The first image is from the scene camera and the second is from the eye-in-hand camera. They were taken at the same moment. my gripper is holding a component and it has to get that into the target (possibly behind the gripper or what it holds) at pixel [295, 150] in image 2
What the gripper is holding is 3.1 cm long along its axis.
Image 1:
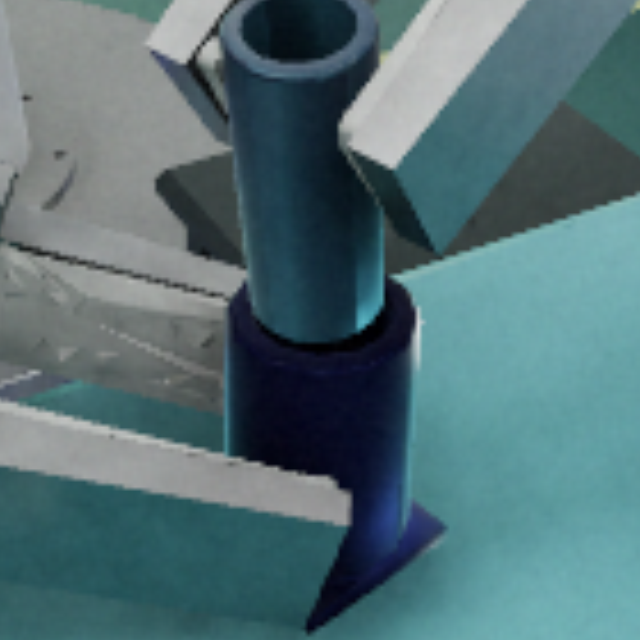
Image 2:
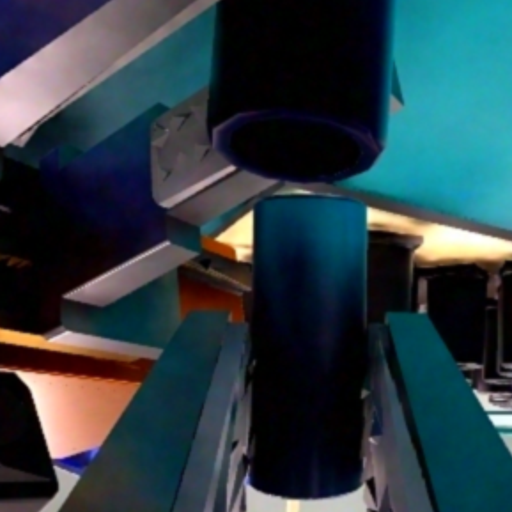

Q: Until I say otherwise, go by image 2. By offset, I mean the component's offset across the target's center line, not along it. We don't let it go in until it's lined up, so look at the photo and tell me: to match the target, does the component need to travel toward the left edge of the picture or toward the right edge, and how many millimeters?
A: Toward the left edge, 2.1 mm

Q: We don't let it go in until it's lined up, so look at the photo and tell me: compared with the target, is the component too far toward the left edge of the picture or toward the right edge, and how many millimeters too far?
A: Toward the right edge, 2.1 mm

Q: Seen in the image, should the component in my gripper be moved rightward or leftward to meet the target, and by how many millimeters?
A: Leftward, 2.1 mm

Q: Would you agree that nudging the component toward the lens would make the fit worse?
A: No

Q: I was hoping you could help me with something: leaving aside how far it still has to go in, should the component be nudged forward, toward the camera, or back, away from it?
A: forward

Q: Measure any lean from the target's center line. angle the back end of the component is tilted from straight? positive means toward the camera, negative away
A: -10°

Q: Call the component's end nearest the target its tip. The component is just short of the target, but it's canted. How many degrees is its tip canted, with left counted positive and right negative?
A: +4°

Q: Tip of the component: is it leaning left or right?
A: Left.
